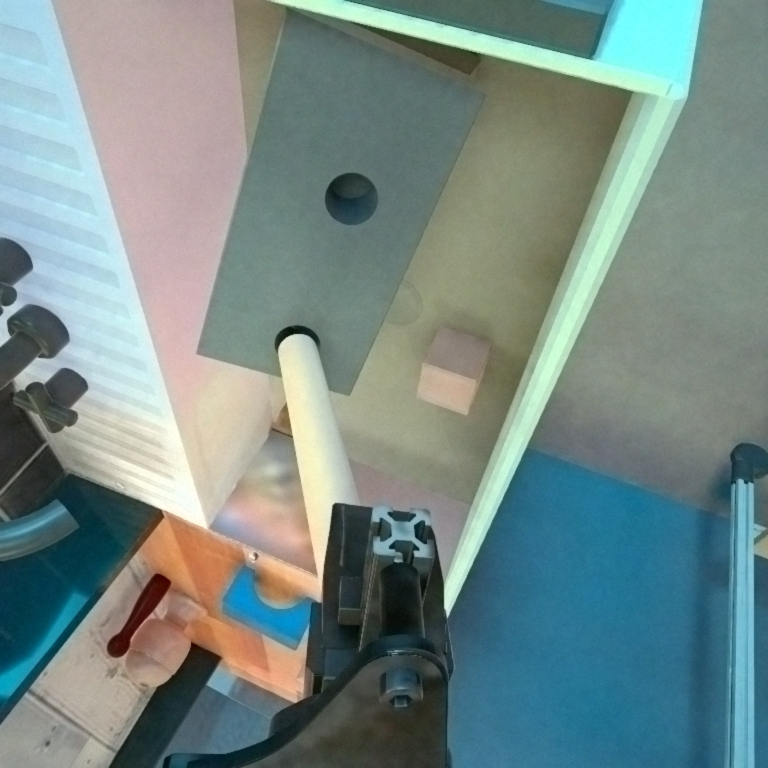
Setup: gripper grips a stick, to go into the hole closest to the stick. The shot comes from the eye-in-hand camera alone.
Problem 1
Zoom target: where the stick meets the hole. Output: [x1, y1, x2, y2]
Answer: [170, 280, 370, 480]
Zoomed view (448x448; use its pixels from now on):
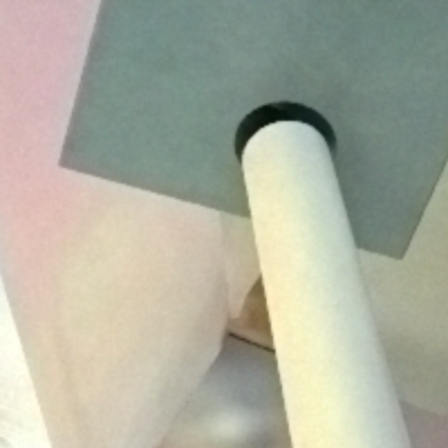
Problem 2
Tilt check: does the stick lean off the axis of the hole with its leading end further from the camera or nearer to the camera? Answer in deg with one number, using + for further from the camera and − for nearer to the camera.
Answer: 3
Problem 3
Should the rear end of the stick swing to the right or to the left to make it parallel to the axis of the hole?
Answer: left
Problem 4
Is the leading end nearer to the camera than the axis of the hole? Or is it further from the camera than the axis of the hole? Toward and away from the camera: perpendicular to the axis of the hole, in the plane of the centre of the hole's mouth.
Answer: nearer
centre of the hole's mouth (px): (285,145)
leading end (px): (285,157)
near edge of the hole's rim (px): (290,101)
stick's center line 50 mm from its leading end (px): (328,337)
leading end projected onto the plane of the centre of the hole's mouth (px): (288,134)
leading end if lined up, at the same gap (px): (283,169)
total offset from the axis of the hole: 2 mm
